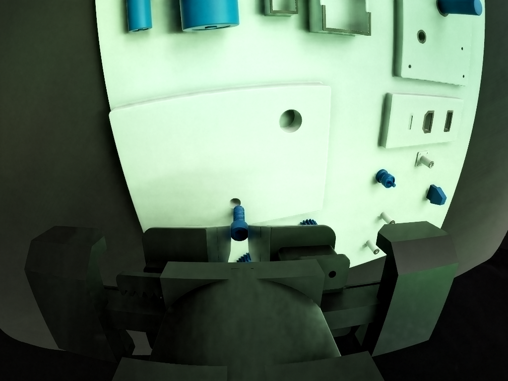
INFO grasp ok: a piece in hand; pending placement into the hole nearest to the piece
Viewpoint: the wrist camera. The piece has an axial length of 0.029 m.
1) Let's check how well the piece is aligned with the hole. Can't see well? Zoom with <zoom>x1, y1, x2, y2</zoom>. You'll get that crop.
<zoom>190, 160, 290, 260</zoom>
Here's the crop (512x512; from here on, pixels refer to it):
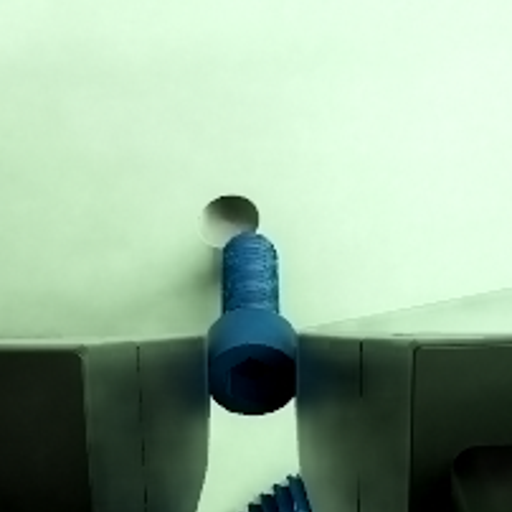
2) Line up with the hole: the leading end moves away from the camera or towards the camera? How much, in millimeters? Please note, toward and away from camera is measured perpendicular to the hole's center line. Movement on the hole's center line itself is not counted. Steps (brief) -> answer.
Leading end at (249, 254), hole at (228, 222)
Gap along the axis ≈ 2.5 mm
Pushed straight in, it lands at (246, 245)
Its miss has a component of 27.8 px away from the camera
Scale that way ≈ 5.56 px/mm
Offset = 27.8 / 5.56 = 5.0 mm
Final answer: towards, 5.0 mm
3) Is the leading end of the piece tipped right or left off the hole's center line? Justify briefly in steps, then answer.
Leading end at (249, 254)
20 mm back along its center line: (252, 339)
If it were straight, that would be at (277, 336)
The difference has a component of 24.8 px left
At about 7.36 px/mm, that's 24.8 / 7.36 = 3.4 mm
Its rear end leans asin(3.4 / 20) = 10° that way, so its leading end points right
Final answer: right
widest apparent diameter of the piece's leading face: 55 px
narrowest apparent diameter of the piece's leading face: 45 px
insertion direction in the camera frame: [-0.23, -0.49, 0.84]
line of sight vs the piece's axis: 35°
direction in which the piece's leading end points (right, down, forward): [-0.06, -0.51, 0.86]
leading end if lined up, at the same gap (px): (231, 231)
